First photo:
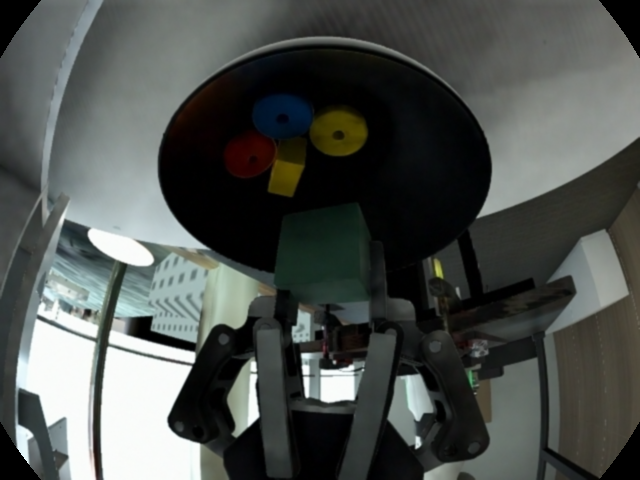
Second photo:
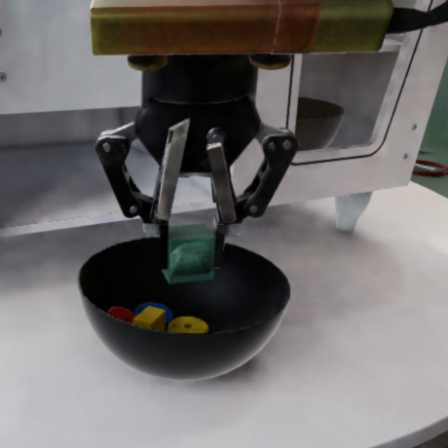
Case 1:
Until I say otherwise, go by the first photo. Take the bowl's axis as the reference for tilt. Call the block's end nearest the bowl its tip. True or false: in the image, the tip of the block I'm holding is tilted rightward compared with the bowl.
True

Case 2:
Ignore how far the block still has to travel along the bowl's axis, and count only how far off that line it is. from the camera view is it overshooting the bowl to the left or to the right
to the right

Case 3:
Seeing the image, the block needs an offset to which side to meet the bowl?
The left

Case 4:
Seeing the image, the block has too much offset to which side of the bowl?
The right

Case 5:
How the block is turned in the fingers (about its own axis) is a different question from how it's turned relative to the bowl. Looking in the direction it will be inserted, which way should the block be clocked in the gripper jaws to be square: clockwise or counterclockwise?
Clockwise

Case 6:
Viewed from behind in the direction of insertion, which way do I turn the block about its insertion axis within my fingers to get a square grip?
Clockwise

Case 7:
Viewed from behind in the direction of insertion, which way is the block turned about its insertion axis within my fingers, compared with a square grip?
Anticlockwise
